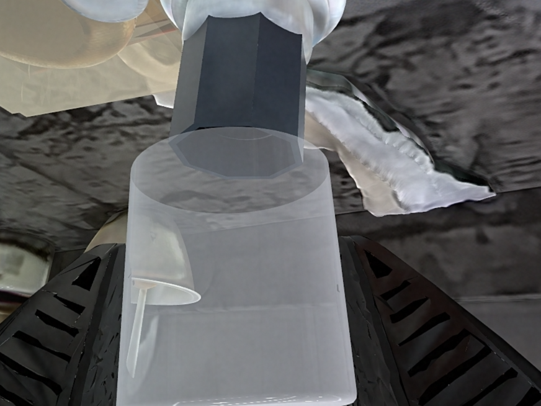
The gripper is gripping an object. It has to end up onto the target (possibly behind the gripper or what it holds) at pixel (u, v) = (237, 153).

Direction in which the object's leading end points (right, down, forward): [-0.06, -0.89, 0.44]
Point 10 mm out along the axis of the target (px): x=232, y=203
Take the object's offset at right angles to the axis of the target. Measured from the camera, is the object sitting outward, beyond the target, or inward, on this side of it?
Inward
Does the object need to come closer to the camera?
No.
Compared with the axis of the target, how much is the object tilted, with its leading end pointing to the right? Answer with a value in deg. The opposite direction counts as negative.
-6.7
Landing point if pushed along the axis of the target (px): x=236, y=121
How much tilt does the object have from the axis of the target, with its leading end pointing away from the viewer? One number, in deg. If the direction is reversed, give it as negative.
2.7
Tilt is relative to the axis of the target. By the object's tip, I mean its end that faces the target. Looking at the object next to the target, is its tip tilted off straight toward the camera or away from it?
Its tip is tilted off away from the camera.
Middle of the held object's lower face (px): x=231, y=177
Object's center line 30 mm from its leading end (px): x=237, y=377
